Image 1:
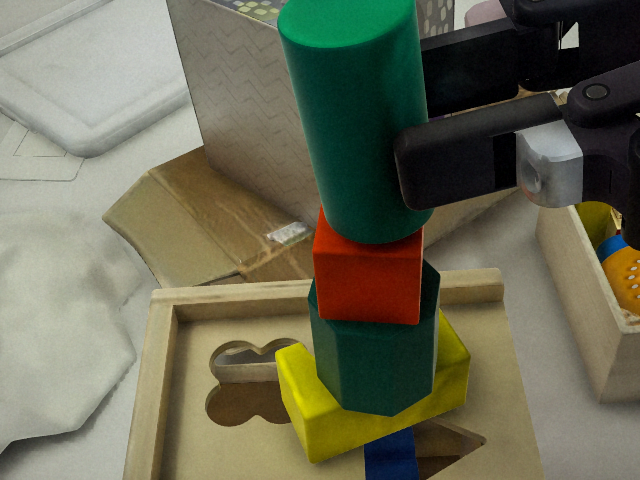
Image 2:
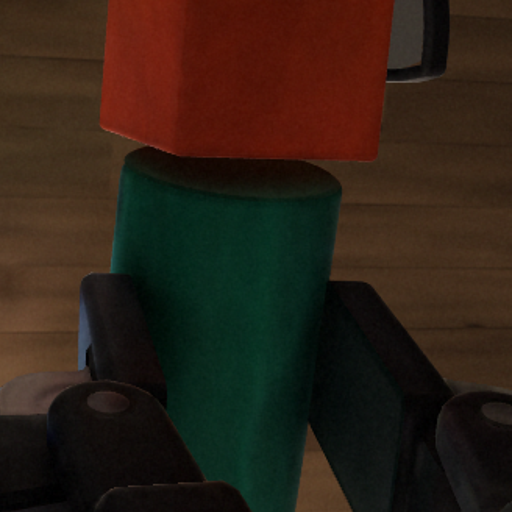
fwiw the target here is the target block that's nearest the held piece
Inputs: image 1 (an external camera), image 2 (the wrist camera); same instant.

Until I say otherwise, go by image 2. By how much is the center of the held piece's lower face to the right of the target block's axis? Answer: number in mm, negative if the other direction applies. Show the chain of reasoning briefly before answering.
Leading end at (230, 167), target block at (229, 145)
Gap along the axis ≈ 2.8 mm
Pushed straight on, it lands at (232, 148)
Its miss has a component of 3.1 px to the right
Scale that way ≈ 7.21 px/mm
Offset = 3.1 / 7.21 = 0.4 mm
Answer: 0.4
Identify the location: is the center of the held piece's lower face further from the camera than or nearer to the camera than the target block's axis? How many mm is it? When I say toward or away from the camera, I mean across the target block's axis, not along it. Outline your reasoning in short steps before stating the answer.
Image 2: leading end at (230, 167), target block at (229, 145)
Image 1: leading end at (380, 204), target block at (370, 213)
Let g be the gap along the axis, d the offset away from image 2's camera, and s the offset to the right in image 2
s ≈ 0.4 mm
In image 2 it looks 3.1 mm out along the axis: 0.99 g - 0.1 d = 3.1
In image 1 it looks 2.7 mm across the axis (right is positive): -0.93 d + 0.36 s = 2.7
Solving: g = 2.9 mm, d = -2.7 mm
Answer: nearer, 2.7 mm
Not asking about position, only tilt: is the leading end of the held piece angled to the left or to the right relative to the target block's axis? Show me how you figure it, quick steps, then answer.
Leading end at (230, 167)
30 mm back along its center line: (206, 364)
If it were straight, that would be at (211, 374)
The difference has a component of 6.1 px to the left
At about 7.02 px/mm, that's 6.1 / 7.02 = 0.9 mm
Its back end leans asin(0.9 / 30) = 2° that way, so its leading end points to the right
Answer: right
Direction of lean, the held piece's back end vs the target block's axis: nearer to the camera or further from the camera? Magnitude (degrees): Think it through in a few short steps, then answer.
Leading end at (230, 167)
30 mm back along its center line: (206, 364)
If it were straight, that would be at (211, 374)
The difference has a component of 7.4 px further from the camera
At about 1.99 px/mm, that's 7.4 / 1.99 = 3.7 mm
Its back end leans asin(3.7 / 30) = 7° that way, so its leading end points nearer to the camera
Answer: further, 7°
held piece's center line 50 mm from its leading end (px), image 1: (350, 46)
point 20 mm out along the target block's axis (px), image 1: (369, 156)
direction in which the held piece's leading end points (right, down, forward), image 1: [0.19, 0.68, 0.71]
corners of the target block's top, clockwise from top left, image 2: (96, 129), (276, 136), (380, 163), (172, 157)
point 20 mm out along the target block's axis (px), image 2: (217, 282)
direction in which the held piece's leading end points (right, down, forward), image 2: [0.07, -0.97, -0.25]
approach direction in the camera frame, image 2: [0.07, -0.99, -0.12]
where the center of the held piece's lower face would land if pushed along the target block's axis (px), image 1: (380, 211)
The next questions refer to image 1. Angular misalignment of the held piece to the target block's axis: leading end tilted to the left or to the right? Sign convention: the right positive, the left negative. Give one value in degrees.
7
